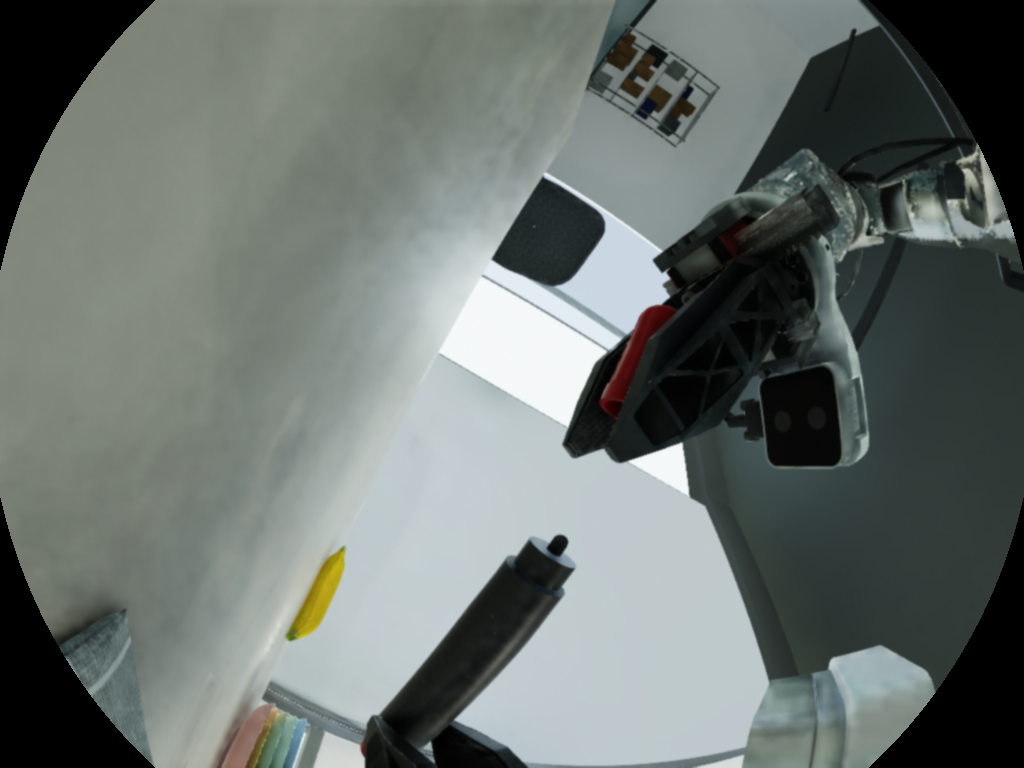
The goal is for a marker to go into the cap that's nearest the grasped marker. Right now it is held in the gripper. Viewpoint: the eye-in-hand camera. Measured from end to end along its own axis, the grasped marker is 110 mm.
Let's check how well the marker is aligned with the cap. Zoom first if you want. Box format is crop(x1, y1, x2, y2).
crop(380, 330, 800, 750)
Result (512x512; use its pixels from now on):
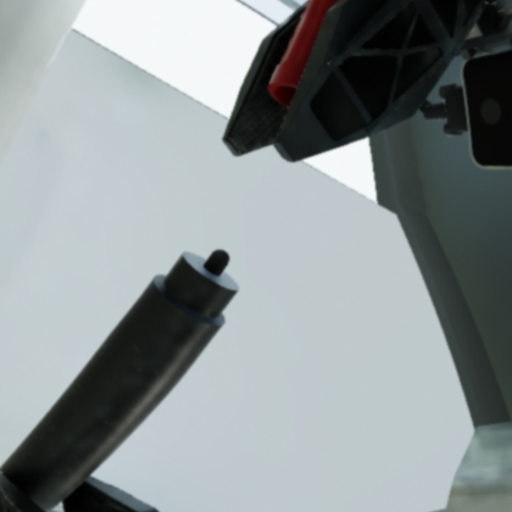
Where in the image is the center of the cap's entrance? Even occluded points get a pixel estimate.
(305, 103)
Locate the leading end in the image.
(225, 250)
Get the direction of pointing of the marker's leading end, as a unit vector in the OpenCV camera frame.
[0.54, -0.83, 0.10]
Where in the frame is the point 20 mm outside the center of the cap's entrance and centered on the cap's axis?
(267, 187)
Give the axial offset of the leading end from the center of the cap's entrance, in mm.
35.7 mm
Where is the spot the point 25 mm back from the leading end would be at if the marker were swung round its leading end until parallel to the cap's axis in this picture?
(168, 352)
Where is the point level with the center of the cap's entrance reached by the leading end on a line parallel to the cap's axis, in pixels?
(297, 98)
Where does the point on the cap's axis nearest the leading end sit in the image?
(234, 254)
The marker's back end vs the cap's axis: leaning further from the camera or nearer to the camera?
further
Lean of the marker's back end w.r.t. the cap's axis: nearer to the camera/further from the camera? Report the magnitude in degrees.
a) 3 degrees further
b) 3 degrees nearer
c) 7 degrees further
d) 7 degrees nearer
c
